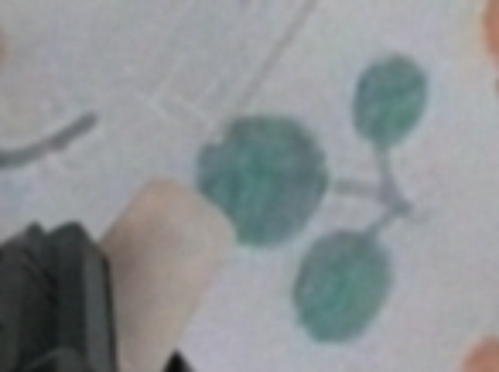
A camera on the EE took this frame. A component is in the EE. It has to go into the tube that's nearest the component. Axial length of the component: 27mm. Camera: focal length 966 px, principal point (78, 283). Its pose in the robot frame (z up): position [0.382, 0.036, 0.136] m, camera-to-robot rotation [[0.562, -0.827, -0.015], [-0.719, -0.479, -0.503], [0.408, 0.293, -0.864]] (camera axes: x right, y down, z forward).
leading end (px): (190, 211)
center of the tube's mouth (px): (170, 110)
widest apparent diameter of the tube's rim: 108 px
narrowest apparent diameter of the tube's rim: 20 px
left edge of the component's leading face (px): (146, 180)
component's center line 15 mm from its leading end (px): (136, 290)
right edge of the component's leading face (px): (235, 241)
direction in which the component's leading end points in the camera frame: [0.55, -0.79, 0.27]
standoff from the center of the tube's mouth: 12.7 mm
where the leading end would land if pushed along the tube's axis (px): (238, 140)
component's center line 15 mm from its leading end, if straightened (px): (134, 294)
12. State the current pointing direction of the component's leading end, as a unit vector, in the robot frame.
[0.96, -0.15, -0.24]
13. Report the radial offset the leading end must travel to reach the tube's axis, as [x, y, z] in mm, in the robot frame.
[0.0, 4.3, -14.8]
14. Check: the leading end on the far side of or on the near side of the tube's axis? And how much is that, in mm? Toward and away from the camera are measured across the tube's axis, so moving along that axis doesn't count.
Can't tell exactly from this view: somewhere between 18.0 mm to the near side and 5.0 mm to the near side. I'd look again from closer, or from another side.
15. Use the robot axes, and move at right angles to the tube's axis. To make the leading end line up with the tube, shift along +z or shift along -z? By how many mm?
14.8 mm -z
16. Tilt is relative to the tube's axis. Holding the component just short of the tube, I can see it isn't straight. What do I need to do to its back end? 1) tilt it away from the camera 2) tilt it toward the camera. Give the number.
1
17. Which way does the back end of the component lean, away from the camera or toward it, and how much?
Toward the camera, 16.2 degrees.
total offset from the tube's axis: 15.4 mm
